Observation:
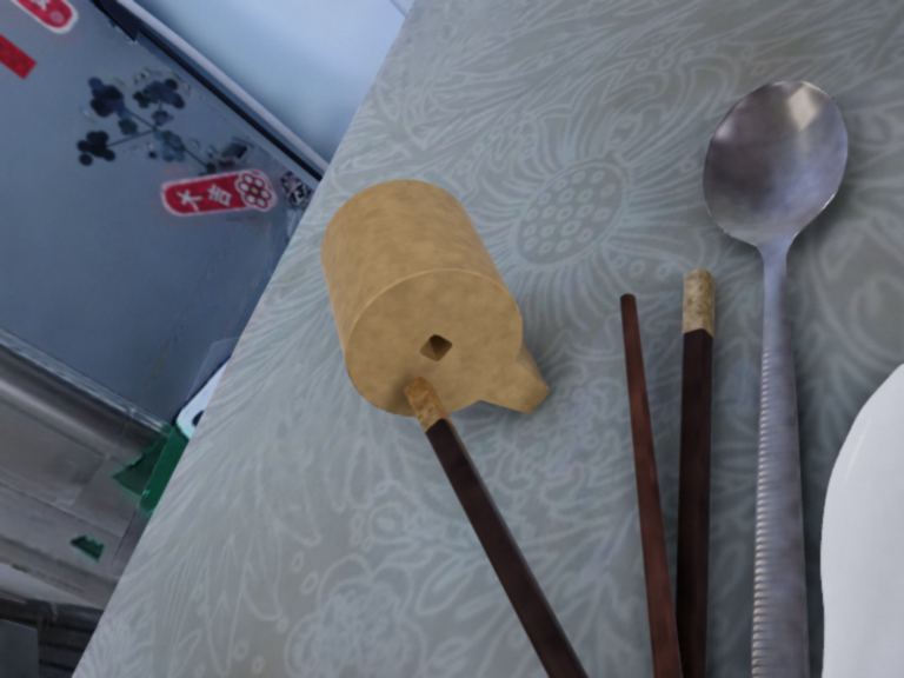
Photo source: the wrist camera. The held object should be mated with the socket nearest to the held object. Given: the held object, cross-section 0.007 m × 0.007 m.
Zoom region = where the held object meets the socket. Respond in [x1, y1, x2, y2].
[310, 250, 500, 440]
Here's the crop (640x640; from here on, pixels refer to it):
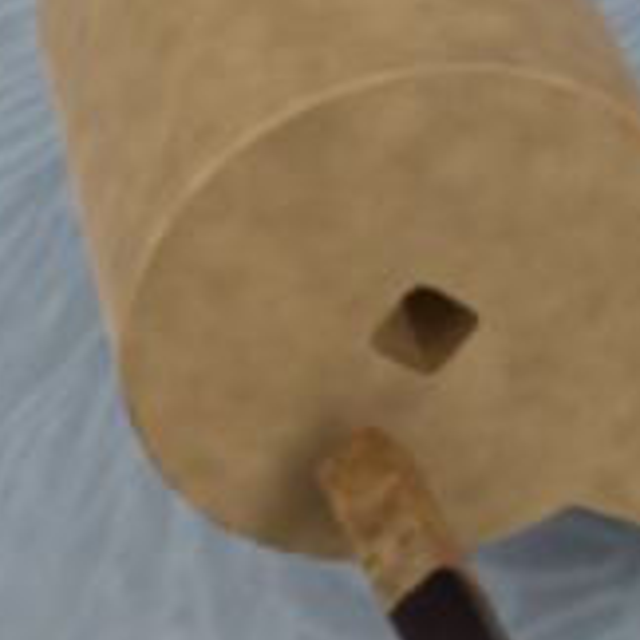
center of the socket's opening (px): (424, 330)
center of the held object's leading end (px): (362, 462)
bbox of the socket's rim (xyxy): [362, 279, 486, 380]
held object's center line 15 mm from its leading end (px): (414, 560)
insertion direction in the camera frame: [-0.24, -0.57, 0.78]
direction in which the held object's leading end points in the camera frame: [-0.31, -0.49, 0.82]
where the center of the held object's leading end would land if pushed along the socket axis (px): (347, 416)
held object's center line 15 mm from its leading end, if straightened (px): (401, 576)
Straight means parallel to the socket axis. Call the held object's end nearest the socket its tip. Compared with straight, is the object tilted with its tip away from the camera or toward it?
It's tilted with its tip away from the camera.
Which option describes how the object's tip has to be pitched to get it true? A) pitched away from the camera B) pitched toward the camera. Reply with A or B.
B
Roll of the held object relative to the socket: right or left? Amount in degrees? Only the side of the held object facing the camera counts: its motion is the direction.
right, 12 degrees
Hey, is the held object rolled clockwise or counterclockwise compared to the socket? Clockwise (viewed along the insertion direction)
clockwise
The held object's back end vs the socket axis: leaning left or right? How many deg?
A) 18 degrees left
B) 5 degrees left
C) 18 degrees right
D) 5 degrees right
D
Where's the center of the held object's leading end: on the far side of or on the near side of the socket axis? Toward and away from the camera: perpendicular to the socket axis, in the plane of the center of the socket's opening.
far side
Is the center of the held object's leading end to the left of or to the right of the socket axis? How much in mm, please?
left, 8.8 mm
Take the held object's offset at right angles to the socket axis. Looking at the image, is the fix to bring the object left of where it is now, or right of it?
The fix is to bring it right.
